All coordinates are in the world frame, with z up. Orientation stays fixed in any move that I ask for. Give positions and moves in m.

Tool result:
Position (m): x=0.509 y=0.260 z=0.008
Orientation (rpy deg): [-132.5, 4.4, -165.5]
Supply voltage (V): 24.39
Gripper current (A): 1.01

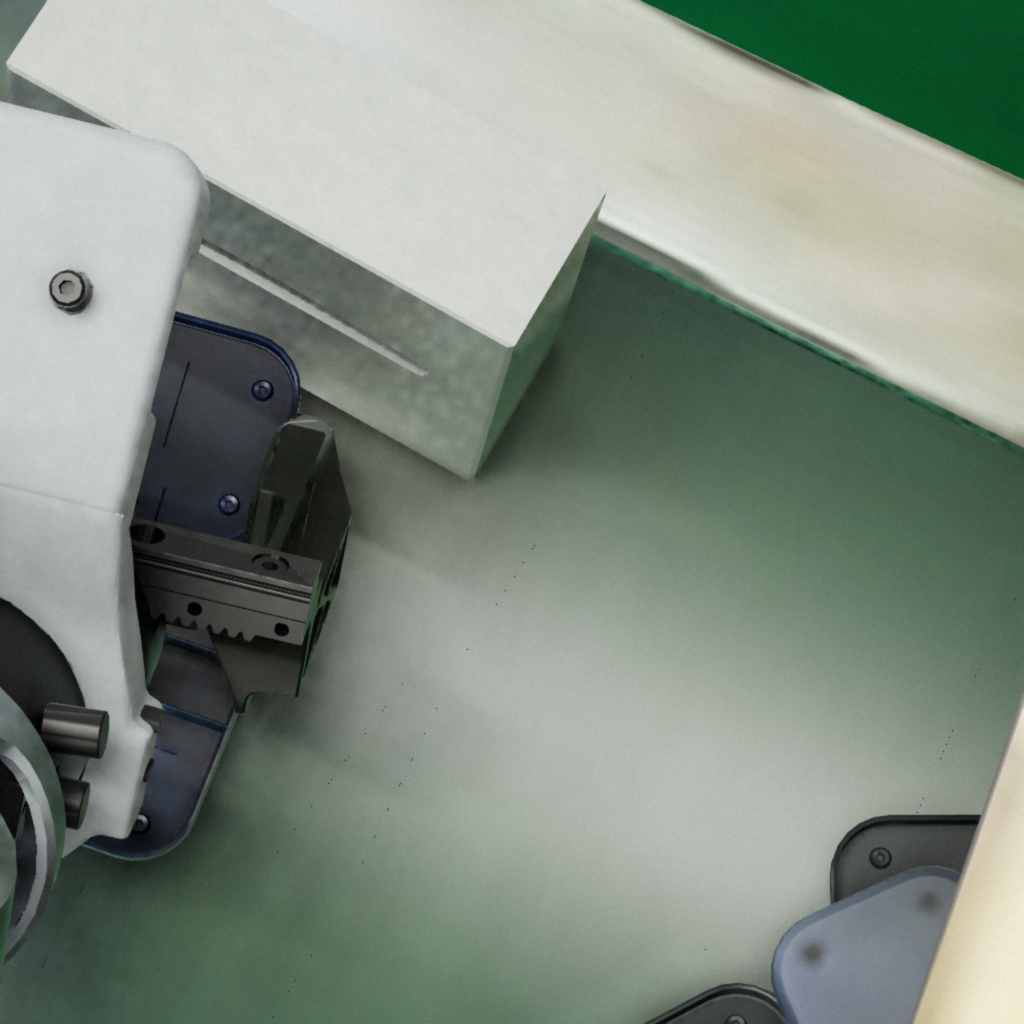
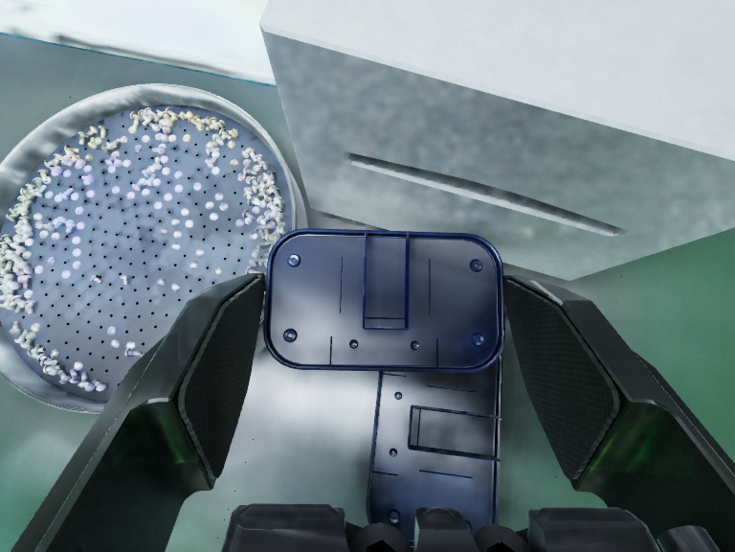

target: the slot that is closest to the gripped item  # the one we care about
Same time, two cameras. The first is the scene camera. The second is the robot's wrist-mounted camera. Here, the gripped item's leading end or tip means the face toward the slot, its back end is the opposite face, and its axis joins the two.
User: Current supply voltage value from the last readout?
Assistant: 24.39 V
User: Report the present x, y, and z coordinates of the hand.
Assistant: x=0.509 y=0.260 z=0.008
